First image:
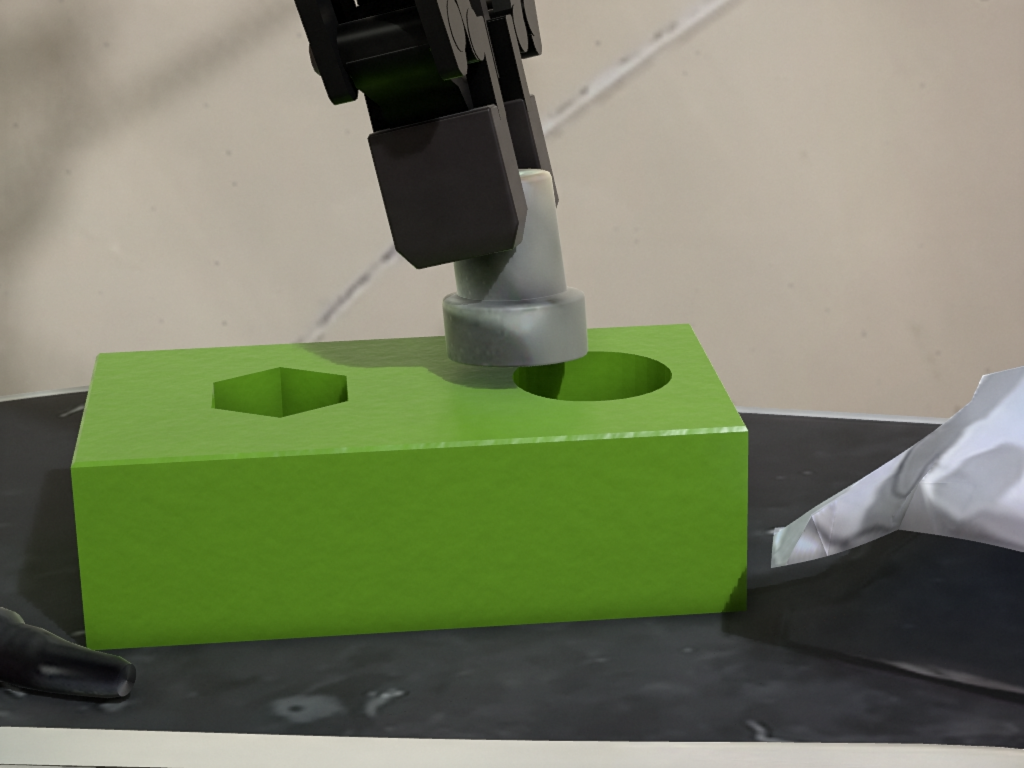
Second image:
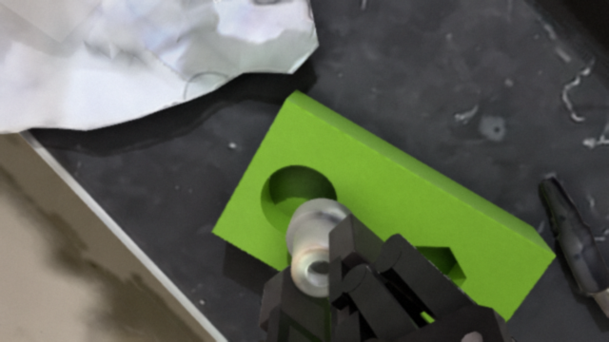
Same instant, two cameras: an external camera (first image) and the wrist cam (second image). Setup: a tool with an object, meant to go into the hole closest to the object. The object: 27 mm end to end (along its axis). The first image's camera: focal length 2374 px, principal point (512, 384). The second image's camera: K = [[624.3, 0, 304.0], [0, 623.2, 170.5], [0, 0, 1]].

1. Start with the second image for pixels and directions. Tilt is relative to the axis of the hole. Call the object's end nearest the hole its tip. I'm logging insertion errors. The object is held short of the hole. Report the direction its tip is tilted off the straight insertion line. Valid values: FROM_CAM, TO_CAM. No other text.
TO_CAM
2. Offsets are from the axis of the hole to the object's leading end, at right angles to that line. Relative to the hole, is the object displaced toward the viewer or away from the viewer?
Away from the viewer
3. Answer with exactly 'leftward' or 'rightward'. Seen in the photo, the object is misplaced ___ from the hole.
rightward
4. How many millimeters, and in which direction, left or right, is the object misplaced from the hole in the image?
10 mm, right
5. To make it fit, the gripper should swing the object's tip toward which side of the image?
Left
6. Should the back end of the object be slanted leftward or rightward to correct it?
It should be slanted rightward.
